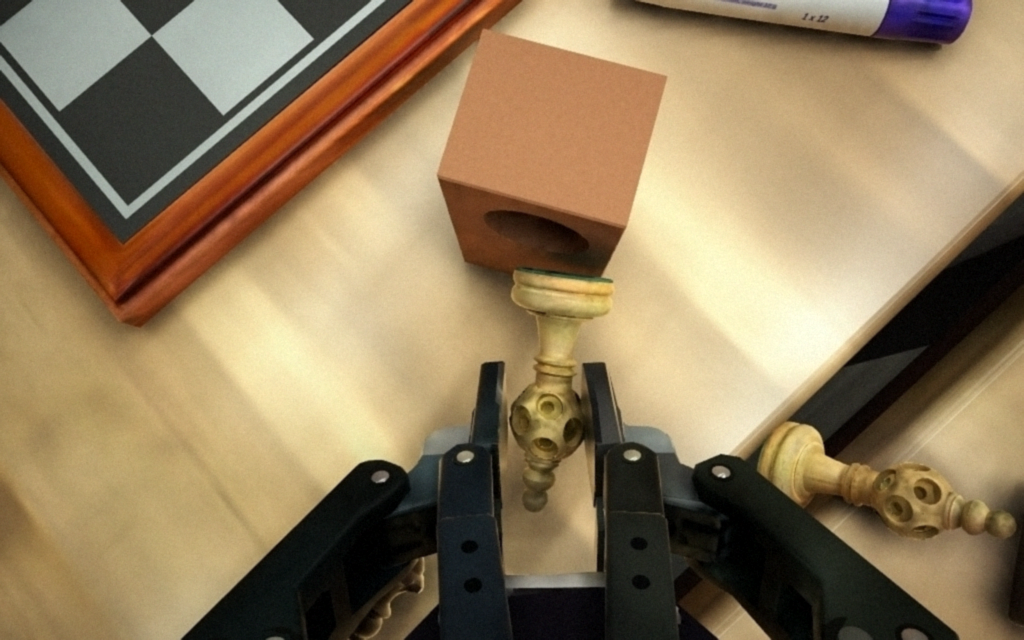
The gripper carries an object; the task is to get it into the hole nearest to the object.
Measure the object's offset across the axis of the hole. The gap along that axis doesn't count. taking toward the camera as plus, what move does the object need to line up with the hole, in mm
+11.8 mm
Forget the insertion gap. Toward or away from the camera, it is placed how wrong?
Too far away from the camera
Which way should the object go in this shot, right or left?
It should go left.
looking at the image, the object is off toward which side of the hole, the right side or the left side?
the right side
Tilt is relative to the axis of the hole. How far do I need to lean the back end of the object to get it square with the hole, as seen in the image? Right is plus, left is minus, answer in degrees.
-9°
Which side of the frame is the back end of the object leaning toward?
Right
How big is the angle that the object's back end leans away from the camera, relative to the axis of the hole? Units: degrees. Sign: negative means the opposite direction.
14
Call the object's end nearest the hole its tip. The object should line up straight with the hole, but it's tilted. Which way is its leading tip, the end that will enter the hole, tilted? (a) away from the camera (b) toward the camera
b
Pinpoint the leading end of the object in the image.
(564, 272)
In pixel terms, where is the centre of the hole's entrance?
(535, 233)
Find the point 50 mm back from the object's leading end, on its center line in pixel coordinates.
(542, 450)
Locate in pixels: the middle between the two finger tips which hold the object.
(544, 392)
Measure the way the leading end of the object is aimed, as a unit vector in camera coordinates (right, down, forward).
[0.12, -0.99, -0.09]
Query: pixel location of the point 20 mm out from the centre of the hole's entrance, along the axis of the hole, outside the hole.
(514, 306)
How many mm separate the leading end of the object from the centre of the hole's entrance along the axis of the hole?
5.2 mm
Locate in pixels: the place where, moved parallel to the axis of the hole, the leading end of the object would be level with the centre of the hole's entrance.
(569, 254)
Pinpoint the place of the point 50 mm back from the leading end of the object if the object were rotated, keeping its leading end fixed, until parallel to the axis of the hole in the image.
(514, 451)
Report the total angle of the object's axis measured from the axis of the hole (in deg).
17°
